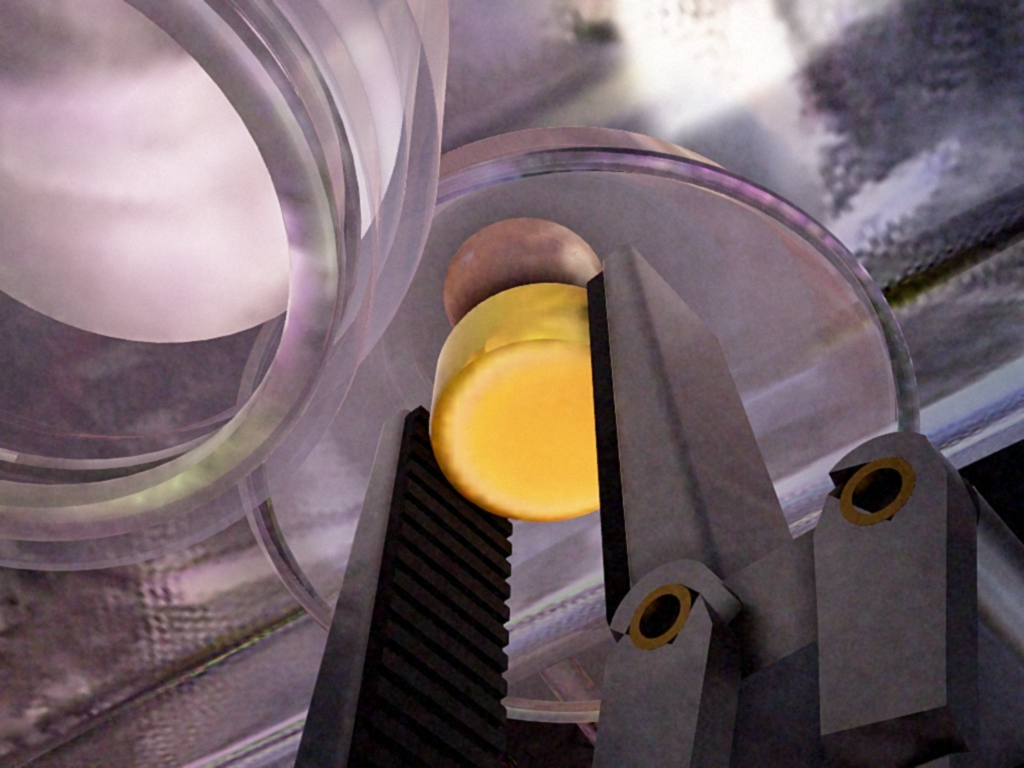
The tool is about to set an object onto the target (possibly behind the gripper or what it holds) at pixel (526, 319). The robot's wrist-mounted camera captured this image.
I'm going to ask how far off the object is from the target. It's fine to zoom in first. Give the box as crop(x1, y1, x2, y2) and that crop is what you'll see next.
crop(360, 240, 740, 620)
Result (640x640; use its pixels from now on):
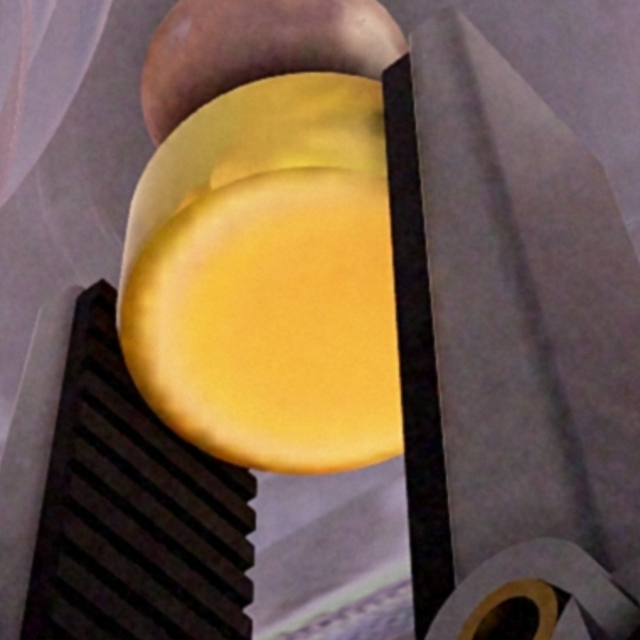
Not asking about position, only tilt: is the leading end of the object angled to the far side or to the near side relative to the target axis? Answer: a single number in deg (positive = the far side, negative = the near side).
-6
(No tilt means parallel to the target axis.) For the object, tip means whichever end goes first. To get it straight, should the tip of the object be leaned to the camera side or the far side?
Lean it 6° to the far side.
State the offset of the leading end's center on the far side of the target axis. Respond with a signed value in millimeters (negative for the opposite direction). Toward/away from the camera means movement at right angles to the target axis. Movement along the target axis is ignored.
7
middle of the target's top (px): x=280, y=133
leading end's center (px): x=309, y=230
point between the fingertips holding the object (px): x=315, y=256
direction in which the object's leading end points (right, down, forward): [-0.02, -0.58, 0.82]
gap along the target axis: 6 mm
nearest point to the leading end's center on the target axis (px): x=281, y=162
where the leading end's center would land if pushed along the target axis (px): x=307, y=199
